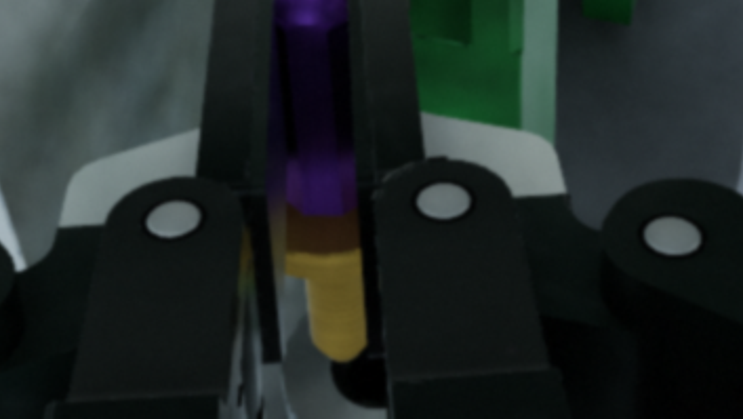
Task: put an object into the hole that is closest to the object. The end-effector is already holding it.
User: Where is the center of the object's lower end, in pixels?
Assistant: [343, 347]
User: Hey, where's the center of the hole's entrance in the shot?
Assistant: [377, 365]
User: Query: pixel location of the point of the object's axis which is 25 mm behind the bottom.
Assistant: [329, 201]
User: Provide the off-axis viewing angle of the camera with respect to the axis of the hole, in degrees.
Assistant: 31°
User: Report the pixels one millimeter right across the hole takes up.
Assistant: 7.5
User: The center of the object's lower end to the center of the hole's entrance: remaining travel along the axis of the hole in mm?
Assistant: 7.7 mm
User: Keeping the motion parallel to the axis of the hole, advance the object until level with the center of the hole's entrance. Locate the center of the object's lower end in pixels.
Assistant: [347, 380]
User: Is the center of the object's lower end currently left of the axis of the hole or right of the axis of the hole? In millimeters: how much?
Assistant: Left, 4.2 mm
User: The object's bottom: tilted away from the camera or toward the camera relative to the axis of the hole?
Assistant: Toward
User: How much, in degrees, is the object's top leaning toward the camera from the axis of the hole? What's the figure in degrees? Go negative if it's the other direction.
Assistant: -10
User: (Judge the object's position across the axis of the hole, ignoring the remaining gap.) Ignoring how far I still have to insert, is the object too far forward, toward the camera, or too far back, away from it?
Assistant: It's too far forward.
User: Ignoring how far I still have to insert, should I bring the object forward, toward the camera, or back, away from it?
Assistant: I should bring it back.
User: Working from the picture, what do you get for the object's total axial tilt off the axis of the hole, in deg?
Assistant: 10°
